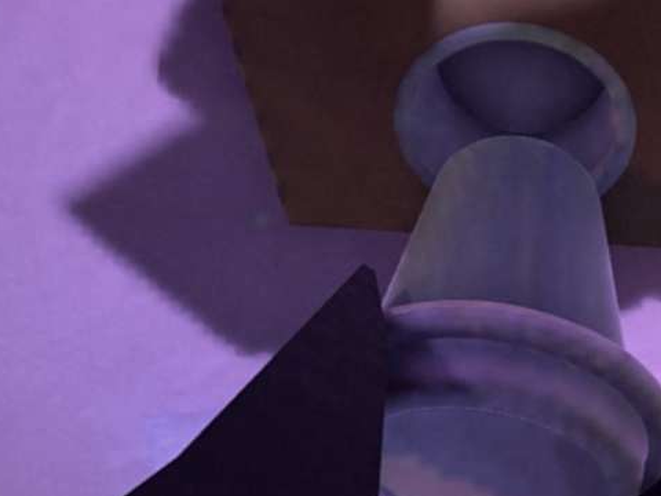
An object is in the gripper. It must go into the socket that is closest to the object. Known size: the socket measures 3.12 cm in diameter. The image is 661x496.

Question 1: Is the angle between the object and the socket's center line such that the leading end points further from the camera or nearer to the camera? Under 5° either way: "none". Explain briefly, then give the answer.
If it were straight, the object would be seen about 41° from end-on
It's seen about 42° from end-on
Its tail end leans 42 - 41 = 1° further from the camera, so its leading end points nearer to the camera
So: none
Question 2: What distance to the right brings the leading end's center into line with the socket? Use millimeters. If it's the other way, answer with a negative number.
-1.9
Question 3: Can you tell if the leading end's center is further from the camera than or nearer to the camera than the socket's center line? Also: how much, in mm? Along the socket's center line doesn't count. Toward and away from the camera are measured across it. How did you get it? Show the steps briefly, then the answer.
Leading end at [516, 195], socket at [511, 133]
Gap along the axis ≈ 4.1 mm
Pushed straight in, it lands at [518, 178]
Its miss has a component of 44.3 px further from the camera
Scale that way ≈ 5.14 px/mm
Offset = 44.3 / 5.14 = 8.6 mm
So: 8.6 mm further
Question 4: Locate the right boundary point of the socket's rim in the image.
[616, 146]
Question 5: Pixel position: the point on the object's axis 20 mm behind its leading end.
[503, 301]
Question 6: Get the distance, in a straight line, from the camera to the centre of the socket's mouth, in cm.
9.3 cm
